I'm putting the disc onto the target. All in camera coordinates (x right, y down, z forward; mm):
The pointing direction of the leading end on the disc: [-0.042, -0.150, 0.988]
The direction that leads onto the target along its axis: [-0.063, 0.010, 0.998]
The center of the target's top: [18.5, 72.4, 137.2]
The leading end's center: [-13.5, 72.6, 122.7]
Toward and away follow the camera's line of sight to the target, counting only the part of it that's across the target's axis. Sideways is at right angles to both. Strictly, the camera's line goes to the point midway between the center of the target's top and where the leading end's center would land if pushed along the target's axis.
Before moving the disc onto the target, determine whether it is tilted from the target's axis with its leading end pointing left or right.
Right
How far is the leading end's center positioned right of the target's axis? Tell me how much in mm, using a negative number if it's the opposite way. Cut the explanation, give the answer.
-32.6
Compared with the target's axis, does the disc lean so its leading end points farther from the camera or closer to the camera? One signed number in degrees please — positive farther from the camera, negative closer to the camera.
-9
